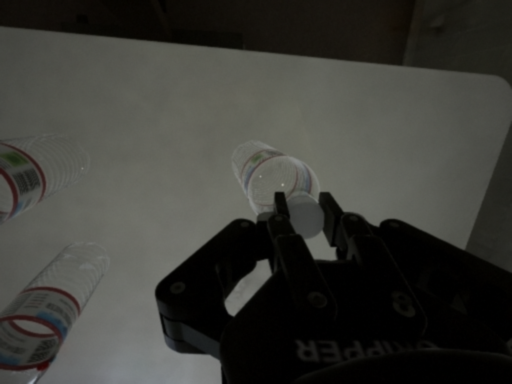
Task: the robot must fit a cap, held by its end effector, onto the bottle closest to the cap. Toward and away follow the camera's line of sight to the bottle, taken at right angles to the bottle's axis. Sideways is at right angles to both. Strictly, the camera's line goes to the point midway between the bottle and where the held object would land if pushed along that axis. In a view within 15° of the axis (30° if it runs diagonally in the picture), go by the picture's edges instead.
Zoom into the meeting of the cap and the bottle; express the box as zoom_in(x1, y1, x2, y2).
zoom_in(240, 140, 340, 240)
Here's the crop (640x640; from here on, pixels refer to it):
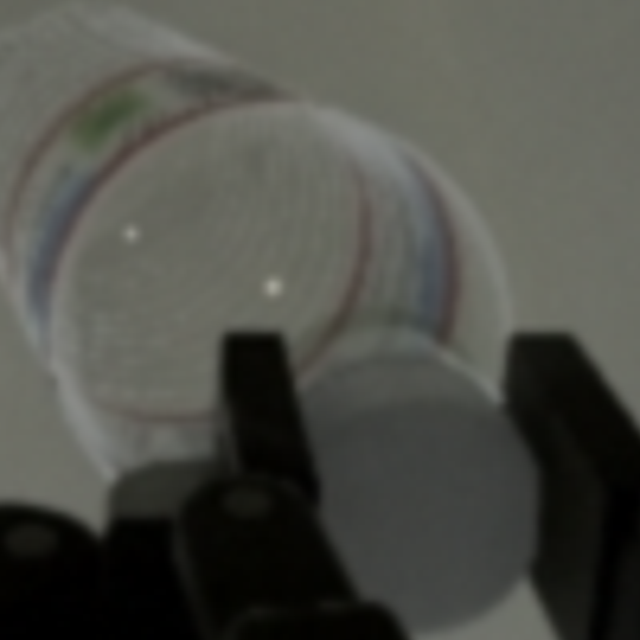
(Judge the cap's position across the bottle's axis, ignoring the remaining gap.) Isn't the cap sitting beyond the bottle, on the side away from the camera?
No
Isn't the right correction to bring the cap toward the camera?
No
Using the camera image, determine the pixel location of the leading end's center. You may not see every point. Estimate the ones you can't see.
(389, 470)
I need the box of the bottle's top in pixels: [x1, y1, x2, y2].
[254, 307, 486, 534]
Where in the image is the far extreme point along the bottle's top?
(445, 496)
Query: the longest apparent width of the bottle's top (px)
246 px
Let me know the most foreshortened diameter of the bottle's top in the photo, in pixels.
210 px
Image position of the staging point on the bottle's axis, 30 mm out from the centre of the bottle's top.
(486, 533)
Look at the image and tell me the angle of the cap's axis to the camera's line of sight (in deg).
24°
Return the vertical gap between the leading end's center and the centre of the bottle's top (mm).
11.9 mm
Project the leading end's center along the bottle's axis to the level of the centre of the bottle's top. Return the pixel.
(350, 430)
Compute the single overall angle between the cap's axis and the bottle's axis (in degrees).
13°
